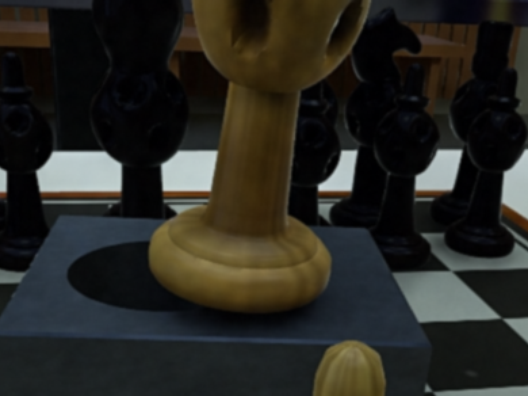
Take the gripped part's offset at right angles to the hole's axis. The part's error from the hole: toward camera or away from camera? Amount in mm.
Toward camera, 10.2 mm.
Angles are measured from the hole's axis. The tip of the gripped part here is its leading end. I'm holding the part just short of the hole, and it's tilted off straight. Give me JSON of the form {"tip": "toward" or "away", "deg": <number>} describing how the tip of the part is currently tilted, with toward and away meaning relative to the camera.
{"tip": "away", "deg": 2.8}
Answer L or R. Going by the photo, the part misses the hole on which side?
R
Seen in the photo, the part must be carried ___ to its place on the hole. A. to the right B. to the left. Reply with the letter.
B
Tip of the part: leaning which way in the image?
Left
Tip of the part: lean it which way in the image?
Right
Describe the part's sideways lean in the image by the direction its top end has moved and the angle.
Right, 3.3°
